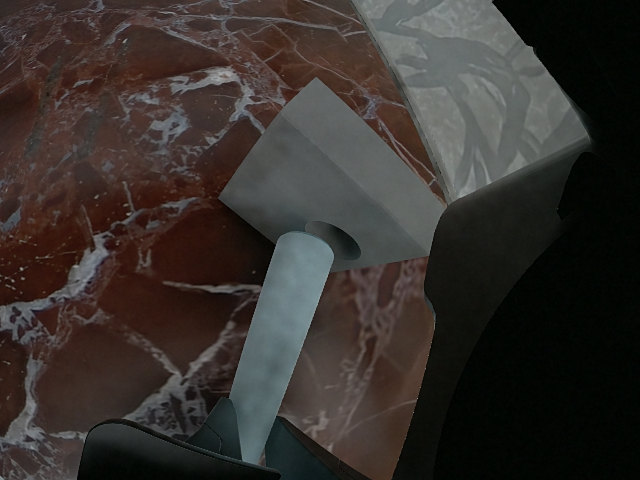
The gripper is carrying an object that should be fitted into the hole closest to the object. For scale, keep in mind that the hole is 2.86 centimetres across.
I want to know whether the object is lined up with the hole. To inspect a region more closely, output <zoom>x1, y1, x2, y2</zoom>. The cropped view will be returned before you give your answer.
<zoom>100, 130, 430, 460</zoom>
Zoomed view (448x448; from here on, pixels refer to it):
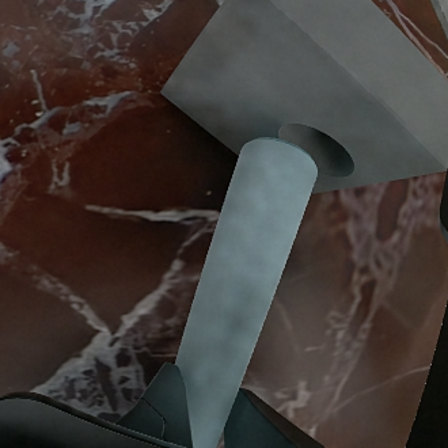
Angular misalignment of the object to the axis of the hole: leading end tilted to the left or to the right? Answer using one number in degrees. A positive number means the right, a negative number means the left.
-11
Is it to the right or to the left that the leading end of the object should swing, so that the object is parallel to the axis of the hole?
Right
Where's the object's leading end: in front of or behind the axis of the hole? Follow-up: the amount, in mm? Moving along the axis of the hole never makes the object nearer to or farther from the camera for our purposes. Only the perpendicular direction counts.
8.5 mm behind
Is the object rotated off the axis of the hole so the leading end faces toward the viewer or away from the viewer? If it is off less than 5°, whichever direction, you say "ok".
Away
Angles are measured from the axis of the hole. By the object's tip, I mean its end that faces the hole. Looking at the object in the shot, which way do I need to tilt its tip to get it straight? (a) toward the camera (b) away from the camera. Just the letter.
a
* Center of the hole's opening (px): (315, 151)
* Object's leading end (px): (281, 156)
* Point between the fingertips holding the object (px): (194, 389)
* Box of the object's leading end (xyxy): [246, 134, 316, 176]
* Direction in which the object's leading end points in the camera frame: [0.26, -0.80, 0.54]
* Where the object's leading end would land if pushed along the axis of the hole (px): (287, 147)
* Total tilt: 14°
